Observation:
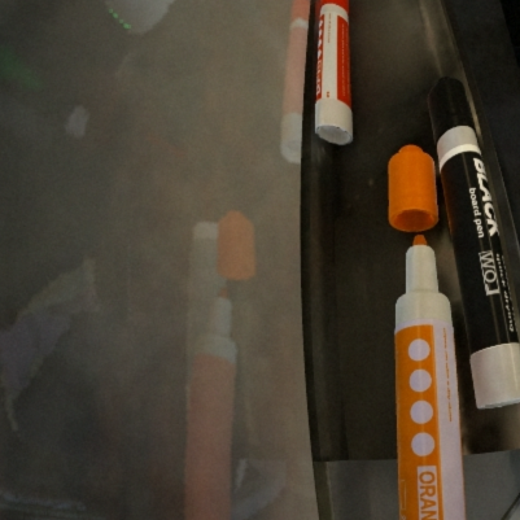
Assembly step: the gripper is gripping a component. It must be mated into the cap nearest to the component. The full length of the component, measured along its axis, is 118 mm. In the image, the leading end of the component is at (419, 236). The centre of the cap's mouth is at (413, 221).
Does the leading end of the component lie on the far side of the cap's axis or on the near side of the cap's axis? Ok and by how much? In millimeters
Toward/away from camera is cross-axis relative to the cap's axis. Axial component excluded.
5.0 mm to the near side

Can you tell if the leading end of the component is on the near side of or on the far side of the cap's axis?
Near side

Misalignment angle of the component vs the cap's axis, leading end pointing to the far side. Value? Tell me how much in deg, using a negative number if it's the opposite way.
10.3

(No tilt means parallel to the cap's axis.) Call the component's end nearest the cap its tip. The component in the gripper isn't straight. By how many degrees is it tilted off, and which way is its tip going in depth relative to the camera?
10.3°, tip away from the camera

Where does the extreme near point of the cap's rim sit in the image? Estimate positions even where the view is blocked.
(413, 211)

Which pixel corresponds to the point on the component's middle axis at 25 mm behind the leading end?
(421, 301)

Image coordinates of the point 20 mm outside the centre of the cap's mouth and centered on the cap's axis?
(414, 273)

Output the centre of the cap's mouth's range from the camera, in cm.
15.2 cm

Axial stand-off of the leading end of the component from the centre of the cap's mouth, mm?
8.4 mm

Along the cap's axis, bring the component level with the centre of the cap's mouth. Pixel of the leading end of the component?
(418, 214)

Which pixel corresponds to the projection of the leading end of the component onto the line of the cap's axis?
(414, 242)

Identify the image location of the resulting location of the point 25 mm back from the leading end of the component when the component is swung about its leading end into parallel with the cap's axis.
(421, 307)
